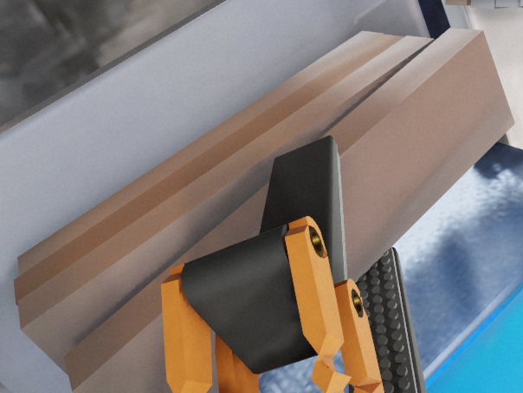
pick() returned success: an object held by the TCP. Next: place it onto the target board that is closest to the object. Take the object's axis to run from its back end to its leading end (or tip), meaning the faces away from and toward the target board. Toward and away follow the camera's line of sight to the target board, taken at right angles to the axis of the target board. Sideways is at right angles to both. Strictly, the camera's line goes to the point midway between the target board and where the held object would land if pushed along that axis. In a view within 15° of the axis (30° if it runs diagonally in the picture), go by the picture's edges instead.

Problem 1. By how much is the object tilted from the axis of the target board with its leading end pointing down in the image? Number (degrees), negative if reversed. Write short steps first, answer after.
Leading end at (314, 212)
10 mm back along its center line: (329, 221)
If it were straight, that would be at (328, 222)
The difference has a component of 0.6 px up in the image
At about 2.87 px/mm, that's 0.6 / 2.87 = 0.2 mm
Its back end leans asin(0.2 / 10) = 1° that way, so its leading end points down in the image
Answer: +1
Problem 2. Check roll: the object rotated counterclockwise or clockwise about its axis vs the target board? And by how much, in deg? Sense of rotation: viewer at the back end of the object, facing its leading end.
4° counterclockwise
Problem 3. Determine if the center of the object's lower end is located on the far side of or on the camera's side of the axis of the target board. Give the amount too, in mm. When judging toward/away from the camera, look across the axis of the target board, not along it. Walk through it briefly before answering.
Leading end at (314, 212), target board at (286, 208)
Gap along the axis ≈ 7.1 mm
Pushed straight on, it lands at (305, 206)
Its miss has a component of 13.8 px away from the camera
Scale that way ≈ 2.17 px/mm
Offset = 13.8 / 2.17 = 6.4 mm
Answer: 6.4 mm to the far side
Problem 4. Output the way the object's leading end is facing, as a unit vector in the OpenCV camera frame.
[-0.54, -0.22, 0.81]
